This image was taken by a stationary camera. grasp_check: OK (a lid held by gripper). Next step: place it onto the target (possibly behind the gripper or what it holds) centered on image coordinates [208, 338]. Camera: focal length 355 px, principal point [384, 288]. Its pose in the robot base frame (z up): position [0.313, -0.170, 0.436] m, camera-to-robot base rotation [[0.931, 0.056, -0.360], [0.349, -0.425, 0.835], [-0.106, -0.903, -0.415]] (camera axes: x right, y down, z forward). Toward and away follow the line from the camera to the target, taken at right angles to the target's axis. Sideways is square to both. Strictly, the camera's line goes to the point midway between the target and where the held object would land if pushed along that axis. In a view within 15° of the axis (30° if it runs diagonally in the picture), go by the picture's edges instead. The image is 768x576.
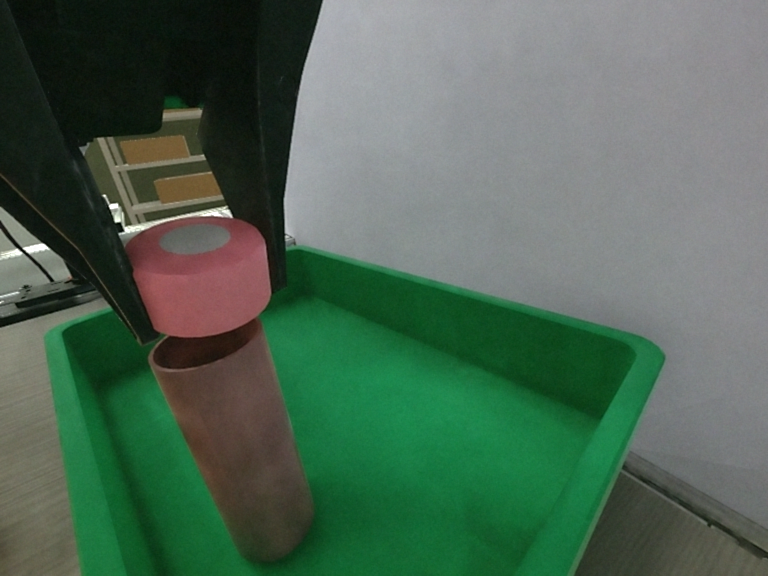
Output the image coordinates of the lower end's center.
[210, 297]

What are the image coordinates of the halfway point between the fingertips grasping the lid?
[221, 310]

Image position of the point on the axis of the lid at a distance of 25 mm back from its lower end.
[196, 238]

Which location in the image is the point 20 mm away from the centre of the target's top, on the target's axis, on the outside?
[191, 292]

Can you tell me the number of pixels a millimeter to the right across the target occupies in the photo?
2.9

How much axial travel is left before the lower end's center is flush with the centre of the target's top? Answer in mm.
16 mm

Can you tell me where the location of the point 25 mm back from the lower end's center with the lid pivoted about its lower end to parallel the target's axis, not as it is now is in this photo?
[188, 233]

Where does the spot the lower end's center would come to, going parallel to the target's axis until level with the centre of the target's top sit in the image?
[222, 332]

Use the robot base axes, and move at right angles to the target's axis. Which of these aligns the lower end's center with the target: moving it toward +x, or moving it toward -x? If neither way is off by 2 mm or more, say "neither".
-x

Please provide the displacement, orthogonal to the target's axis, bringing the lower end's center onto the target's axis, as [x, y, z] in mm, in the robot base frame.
[-2.9, -4.7, 0.0]

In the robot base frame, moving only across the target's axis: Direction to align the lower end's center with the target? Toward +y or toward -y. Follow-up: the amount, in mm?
-y, 5 mm

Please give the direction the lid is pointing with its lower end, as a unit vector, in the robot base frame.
[-0.25, 0.10, -0.96]

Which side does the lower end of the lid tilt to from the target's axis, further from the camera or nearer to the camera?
Further
